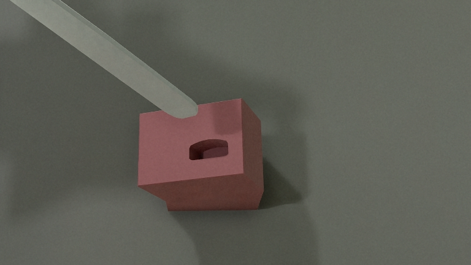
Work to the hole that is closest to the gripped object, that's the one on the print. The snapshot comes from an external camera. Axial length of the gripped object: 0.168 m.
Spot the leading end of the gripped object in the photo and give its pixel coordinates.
(189, 114)
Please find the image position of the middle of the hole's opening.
(208, 148)
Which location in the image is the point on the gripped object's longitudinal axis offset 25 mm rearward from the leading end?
(145, 81)
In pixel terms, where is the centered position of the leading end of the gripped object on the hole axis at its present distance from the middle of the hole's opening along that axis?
(178, 123)
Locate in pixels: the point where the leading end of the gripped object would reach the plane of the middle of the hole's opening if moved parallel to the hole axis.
(218, 140)
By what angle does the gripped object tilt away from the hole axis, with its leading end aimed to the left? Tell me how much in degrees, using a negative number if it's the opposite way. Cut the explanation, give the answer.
-11
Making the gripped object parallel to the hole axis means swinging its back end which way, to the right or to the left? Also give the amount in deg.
11° right
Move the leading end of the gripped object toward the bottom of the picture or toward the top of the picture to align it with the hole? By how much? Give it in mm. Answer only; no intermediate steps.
3 mm down
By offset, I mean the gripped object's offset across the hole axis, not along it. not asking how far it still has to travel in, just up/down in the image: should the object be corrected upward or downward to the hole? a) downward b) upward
a
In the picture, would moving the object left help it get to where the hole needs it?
Yes
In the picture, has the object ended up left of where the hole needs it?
No
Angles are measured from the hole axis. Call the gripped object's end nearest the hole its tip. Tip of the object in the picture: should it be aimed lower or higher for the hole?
higher
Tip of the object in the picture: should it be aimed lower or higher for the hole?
higher
